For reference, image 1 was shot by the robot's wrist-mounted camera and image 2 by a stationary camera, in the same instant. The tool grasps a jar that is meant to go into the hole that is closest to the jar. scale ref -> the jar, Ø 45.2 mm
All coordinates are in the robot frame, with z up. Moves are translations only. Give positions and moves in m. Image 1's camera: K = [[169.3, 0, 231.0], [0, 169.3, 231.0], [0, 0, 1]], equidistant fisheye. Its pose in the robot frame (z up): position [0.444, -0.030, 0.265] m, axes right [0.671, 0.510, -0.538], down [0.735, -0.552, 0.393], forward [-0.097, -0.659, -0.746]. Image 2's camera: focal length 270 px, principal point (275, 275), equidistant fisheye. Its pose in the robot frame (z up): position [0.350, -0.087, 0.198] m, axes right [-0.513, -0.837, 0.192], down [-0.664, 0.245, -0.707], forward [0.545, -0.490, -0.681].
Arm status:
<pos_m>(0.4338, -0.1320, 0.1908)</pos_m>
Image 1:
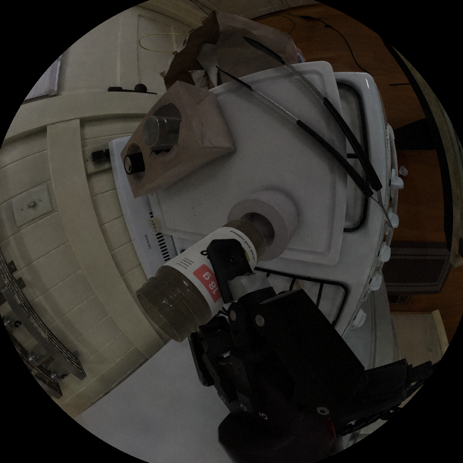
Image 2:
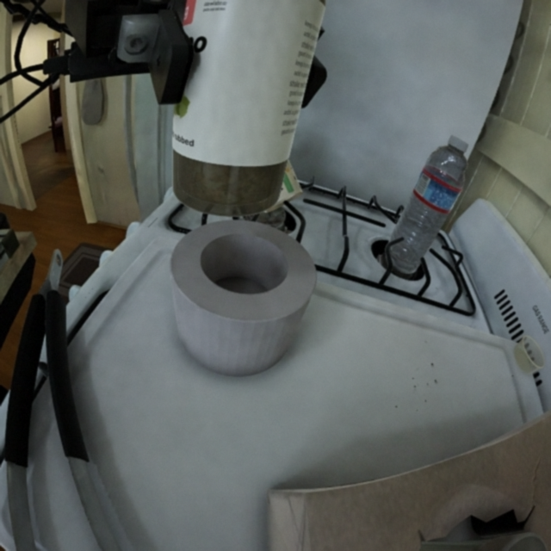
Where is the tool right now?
(0.4338, -0.1320, 0.1908)
